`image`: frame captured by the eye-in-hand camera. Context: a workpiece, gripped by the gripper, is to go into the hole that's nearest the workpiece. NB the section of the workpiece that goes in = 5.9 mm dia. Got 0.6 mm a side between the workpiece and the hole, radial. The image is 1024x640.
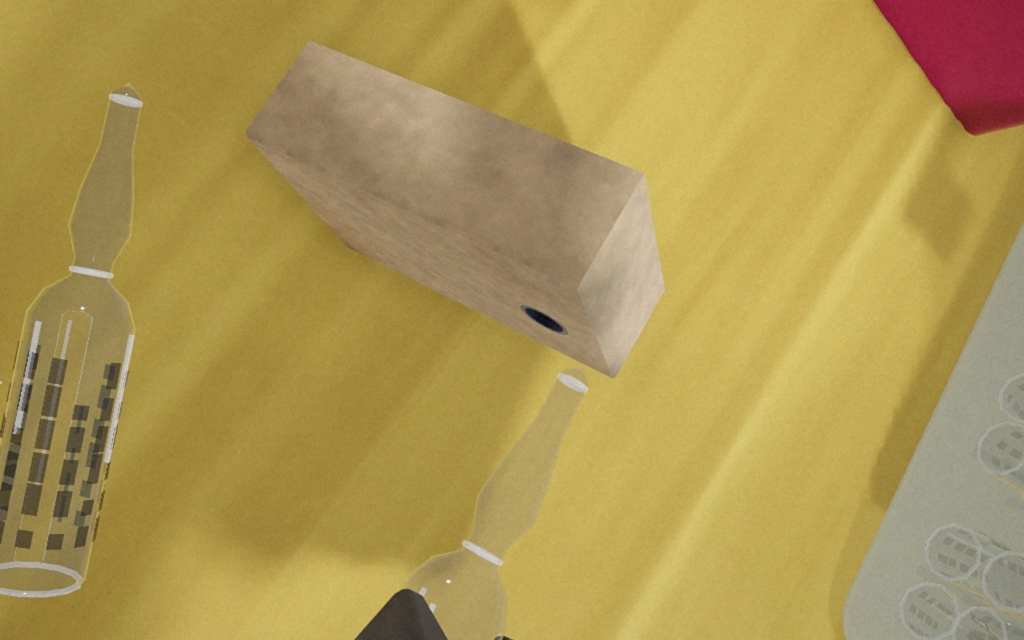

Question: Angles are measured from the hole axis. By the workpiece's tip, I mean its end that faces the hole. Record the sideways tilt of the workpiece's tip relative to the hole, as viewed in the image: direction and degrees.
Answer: Left, 2°

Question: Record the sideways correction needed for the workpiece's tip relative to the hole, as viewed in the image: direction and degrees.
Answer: Right, 2°

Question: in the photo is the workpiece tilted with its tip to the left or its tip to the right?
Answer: left

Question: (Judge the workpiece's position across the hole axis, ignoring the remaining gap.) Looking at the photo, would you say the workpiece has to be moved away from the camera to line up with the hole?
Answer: Yes

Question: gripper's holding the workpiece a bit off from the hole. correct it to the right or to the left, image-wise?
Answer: to the left

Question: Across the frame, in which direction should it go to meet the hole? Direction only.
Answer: left

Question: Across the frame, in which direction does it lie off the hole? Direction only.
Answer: right
